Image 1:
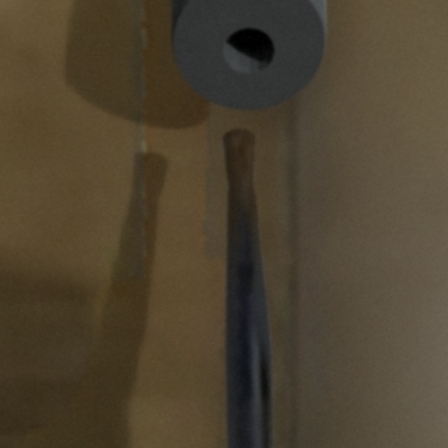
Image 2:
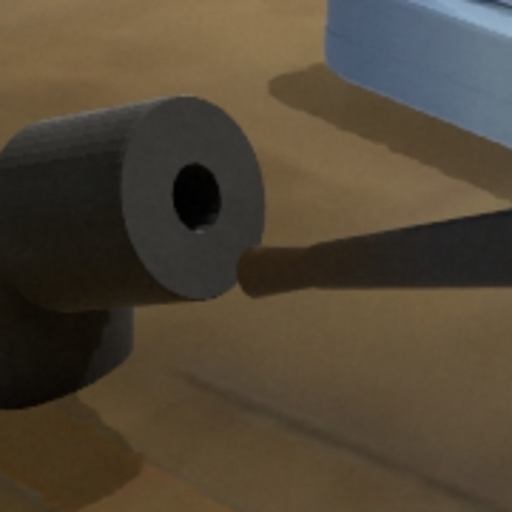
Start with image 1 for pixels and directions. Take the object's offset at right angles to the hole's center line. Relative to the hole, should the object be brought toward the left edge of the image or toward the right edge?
It should be brought toward the right edge.

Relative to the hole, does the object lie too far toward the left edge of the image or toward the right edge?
It lies too far toward the left edge.

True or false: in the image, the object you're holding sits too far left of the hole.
True

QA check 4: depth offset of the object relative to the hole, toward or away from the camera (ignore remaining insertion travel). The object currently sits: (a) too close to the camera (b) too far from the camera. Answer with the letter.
b

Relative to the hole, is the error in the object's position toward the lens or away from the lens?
Away from the lens
